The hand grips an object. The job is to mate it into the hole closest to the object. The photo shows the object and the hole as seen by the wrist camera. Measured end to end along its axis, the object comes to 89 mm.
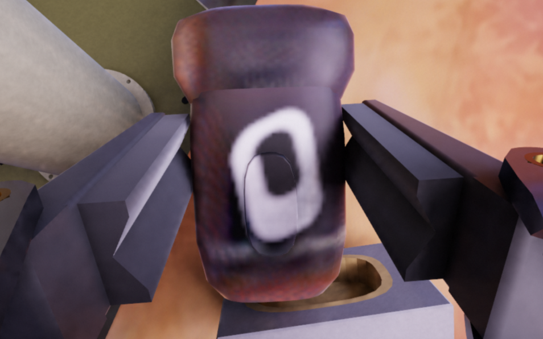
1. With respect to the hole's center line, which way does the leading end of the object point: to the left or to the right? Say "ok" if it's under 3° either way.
left
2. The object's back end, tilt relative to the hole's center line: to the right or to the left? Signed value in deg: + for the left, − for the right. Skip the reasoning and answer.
-5
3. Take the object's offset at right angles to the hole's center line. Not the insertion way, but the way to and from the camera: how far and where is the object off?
6.1 mm too close to the camera
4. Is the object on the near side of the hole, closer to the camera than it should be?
Yes
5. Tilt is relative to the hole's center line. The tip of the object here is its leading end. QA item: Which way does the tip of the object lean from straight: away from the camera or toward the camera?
The tip leans 6° toward the camera.
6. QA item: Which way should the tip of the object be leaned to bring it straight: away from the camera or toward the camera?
The tip should be leaned 6° away from the camera.
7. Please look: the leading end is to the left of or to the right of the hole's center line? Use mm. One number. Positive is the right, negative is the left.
-14.5
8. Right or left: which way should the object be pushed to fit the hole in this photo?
It should be pushed to the right.
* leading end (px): (273, 291)
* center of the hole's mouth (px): (315, 279)
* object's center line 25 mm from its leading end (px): (270, 219)
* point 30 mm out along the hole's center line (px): (305, 199)
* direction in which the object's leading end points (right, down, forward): [0.04, 0.99, 0.10]
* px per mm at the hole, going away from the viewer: 1.7
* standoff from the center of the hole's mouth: 1.5 mm
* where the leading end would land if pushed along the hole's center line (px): (274, 295)
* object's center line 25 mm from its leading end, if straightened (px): (264, 222)
